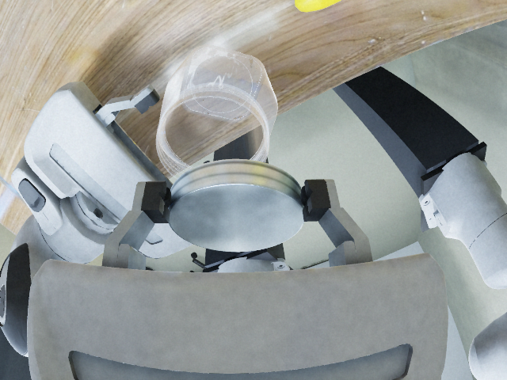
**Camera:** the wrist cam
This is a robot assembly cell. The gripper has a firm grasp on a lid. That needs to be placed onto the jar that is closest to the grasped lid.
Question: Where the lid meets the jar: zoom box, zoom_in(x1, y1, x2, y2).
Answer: zoom_in(120, 40, 390, 310)
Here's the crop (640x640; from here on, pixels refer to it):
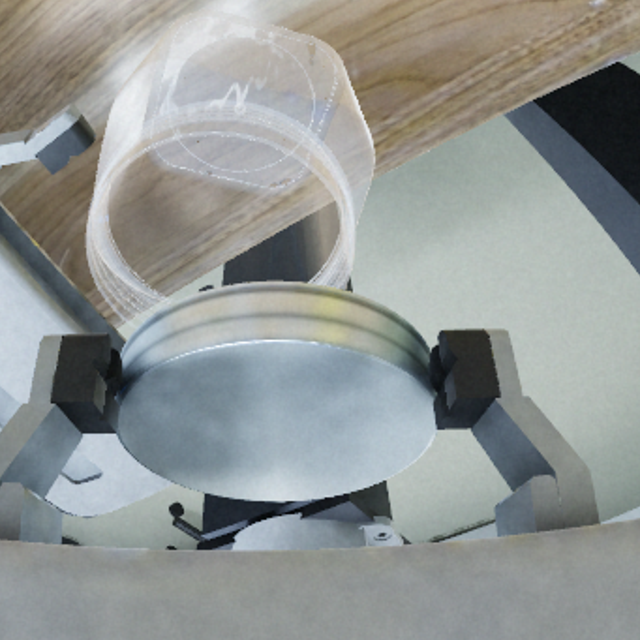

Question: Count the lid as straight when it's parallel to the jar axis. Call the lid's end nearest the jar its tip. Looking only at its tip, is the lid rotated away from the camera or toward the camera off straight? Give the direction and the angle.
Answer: Toward the camera, 10°

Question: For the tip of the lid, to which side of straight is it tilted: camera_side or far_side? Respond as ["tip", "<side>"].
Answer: ["tip", "camera_side"]

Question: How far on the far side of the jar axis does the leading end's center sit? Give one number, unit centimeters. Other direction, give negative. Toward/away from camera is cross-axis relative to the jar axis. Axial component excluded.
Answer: 2.1

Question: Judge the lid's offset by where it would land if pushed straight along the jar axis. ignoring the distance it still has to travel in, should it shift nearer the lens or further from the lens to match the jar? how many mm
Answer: nearer the lens, 21 mm
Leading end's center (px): [276, 390]
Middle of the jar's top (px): [218, 258]
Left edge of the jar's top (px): [85, 254]
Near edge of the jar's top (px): [221, 129]
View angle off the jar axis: 34°
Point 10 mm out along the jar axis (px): [215, 279]
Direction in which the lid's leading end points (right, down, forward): [-0.04, -0.80, 0.60]
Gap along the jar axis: 3.0 cm
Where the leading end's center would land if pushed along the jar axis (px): [275, 317]
